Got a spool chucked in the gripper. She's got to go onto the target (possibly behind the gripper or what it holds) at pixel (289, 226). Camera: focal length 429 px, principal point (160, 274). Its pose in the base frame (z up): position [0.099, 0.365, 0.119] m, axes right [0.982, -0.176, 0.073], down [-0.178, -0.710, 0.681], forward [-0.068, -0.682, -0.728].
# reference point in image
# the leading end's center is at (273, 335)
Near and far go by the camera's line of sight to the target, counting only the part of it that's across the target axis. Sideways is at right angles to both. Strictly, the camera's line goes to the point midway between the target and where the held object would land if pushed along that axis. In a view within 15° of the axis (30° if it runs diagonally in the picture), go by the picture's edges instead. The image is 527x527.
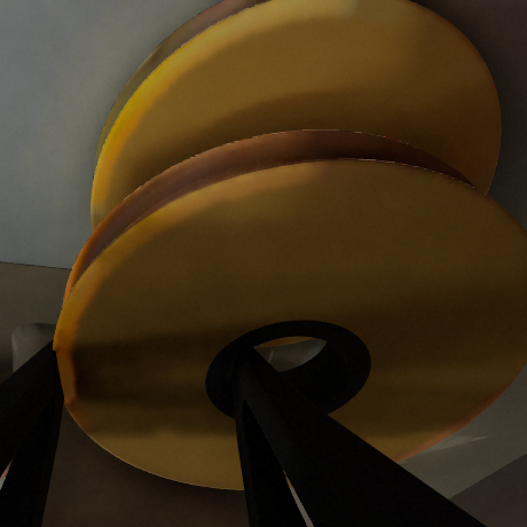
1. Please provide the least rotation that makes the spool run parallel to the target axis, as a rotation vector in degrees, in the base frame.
[6, 3, 0]
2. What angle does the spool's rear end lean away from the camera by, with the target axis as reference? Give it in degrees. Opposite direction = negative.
-7
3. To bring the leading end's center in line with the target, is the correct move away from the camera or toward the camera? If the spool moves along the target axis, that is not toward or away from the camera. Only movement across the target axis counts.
Toward
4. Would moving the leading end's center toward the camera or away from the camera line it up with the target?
Toward
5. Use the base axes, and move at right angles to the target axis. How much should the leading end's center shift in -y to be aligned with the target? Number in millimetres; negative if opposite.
-16.6
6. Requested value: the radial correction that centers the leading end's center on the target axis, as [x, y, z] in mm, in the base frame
[12.2, 16.6, 0.0]
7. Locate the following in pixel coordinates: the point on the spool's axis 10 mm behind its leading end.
(281, 362)
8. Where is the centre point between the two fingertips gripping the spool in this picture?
(149, 358)
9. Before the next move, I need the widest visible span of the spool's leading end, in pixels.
448
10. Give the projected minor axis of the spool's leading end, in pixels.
309
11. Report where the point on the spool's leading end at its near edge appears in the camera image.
(189, 155)
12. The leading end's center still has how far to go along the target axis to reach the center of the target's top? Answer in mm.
27.4 mm
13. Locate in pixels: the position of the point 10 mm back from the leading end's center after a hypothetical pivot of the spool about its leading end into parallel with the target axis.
(283, 364)
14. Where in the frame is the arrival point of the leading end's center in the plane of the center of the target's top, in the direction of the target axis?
(252, 272)
